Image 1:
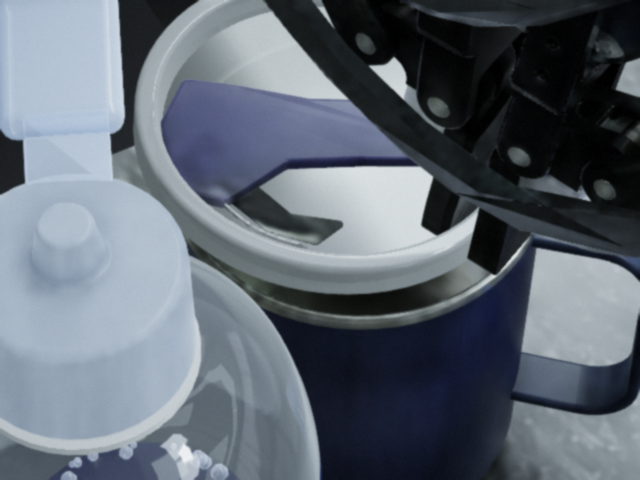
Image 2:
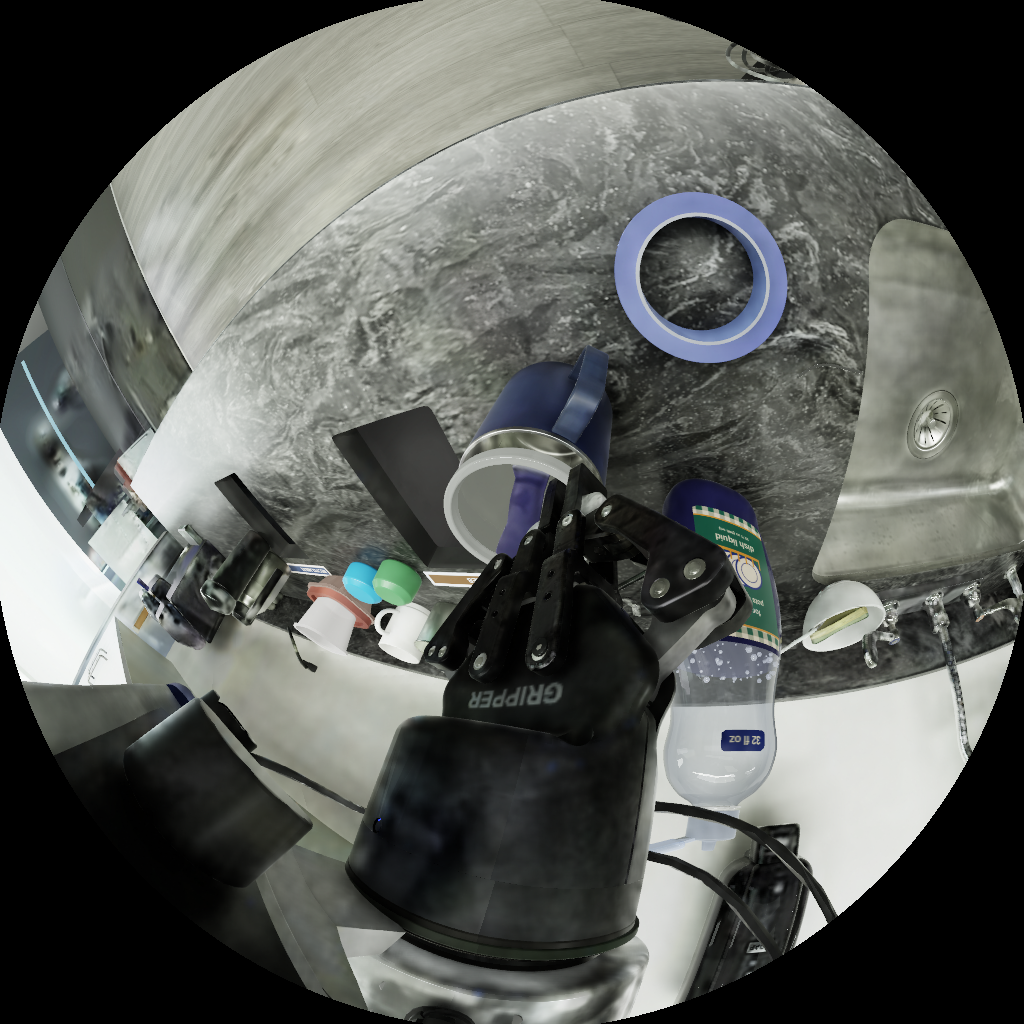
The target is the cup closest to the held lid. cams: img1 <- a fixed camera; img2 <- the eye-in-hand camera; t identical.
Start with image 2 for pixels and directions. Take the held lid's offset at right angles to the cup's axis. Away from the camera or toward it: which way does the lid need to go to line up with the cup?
toward
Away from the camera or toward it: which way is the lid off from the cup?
away
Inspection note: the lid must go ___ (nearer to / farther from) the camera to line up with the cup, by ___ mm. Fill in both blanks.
Nearer to, 6.2 mm
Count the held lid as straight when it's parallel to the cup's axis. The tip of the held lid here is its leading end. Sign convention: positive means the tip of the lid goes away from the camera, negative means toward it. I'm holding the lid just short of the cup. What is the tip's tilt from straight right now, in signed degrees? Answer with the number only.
5
